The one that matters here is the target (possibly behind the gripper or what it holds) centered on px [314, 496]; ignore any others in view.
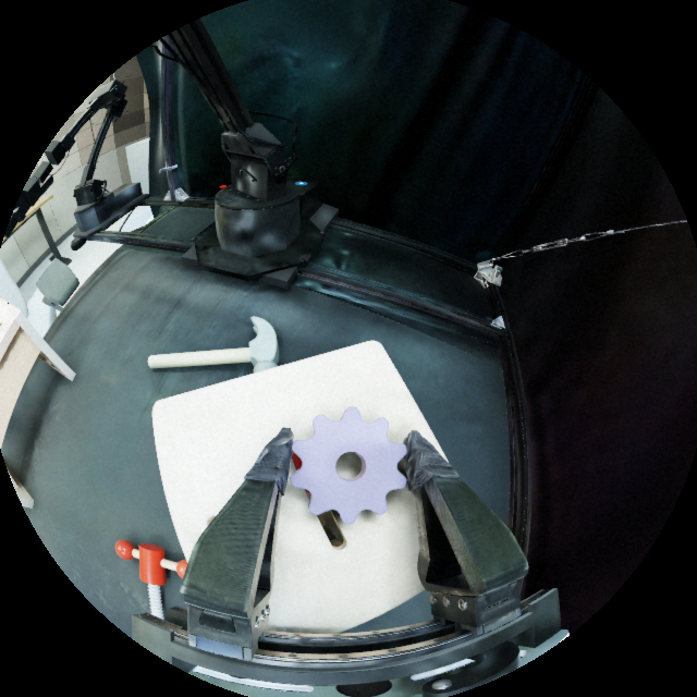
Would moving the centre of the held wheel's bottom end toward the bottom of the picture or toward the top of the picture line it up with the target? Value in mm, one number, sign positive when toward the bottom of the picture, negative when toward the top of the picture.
15.3

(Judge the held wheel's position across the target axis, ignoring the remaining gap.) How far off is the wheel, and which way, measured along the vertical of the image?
15.3 mm toward the top

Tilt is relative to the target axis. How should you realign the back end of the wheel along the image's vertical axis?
Tilt it up

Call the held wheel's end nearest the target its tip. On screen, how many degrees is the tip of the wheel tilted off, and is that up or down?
12°, up

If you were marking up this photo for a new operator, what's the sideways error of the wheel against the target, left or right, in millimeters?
Right, 14.5 mm

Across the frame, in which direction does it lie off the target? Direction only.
right

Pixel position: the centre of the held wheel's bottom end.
(348, 465)

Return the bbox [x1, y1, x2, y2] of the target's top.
[150, 337, 490, 658]

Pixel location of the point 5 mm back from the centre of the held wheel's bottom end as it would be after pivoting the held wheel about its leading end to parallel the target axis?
(350, 463)

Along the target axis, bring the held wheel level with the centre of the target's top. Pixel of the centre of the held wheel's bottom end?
(345, 467)

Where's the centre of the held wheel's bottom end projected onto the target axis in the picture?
(316, 496)
